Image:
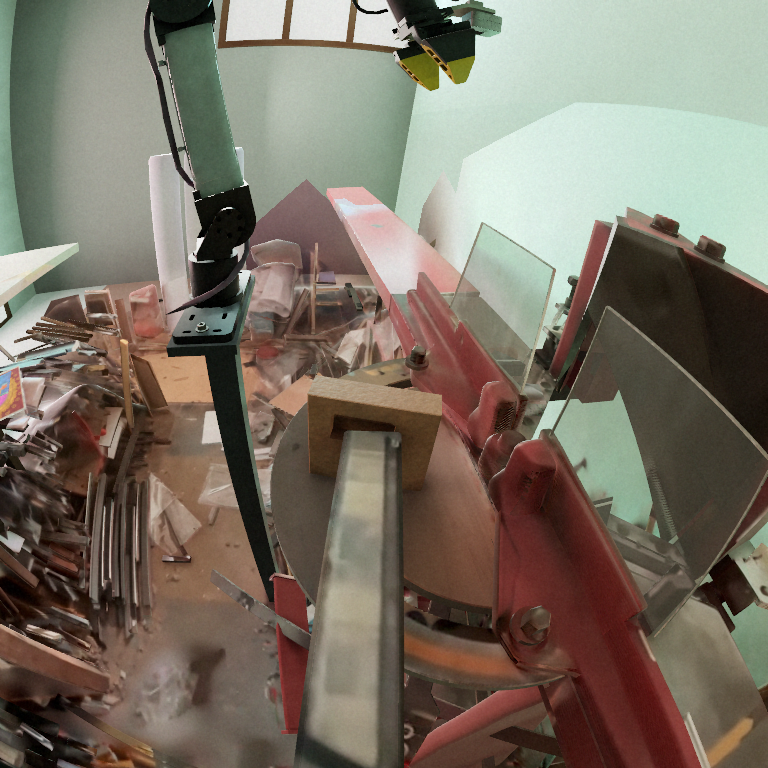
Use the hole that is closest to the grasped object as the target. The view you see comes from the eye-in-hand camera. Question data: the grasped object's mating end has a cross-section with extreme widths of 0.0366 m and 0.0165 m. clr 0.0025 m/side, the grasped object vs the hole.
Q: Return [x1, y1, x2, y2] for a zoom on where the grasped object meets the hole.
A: [180, 390, 470, 680]
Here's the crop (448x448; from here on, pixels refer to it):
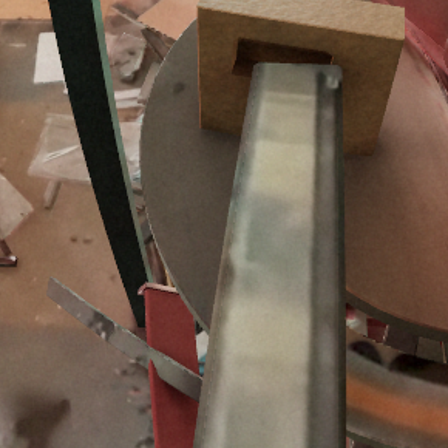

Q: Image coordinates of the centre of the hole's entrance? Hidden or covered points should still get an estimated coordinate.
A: [280, 64]

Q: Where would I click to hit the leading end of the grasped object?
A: [296, 79]

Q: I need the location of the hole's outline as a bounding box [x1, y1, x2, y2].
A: [231, 36, 333, 90]

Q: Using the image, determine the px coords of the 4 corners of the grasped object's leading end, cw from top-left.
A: [252, 62], [342, 64], [338, 95], [252, 92]

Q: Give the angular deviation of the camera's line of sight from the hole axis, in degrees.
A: 43°

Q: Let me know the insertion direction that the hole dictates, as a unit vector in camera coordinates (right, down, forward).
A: [0.12, -0.57, 0.81]

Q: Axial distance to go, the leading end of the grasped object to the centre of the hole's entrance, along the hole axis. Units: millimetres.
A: 5.4 mm

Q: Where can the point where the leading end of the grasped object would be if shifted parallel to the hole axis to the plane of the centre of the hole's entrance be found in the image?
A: [298, 70]

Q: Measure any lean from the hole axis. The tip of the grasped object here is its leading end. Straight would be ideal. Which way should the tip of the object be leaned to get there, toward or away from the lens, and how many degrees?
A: Toward the lens, 5°

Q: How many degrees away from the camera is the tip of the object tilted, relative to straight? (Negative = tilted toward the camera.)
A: 5°

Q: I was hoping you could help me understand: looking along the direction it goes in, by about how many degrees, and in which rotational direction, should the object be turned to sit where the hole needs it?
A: 2° clockwise

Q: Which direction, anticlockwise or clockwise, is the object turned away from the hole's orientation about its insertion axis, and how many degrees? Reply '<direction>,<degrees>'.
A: anticlockwise,2

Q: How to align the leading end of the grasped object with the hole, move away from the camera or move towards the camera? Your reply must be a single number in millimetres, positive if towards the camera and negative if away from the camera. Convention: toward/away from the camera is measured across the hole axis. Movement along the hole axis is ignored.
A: 1.3

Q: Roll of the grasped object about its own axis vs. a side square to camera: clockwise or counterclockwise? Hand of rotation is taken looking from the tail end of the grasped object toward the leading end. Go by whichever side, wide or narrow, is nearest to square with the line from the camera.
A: clockwise

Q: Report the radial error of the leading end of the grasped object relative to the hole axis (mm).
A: 7.7 mm
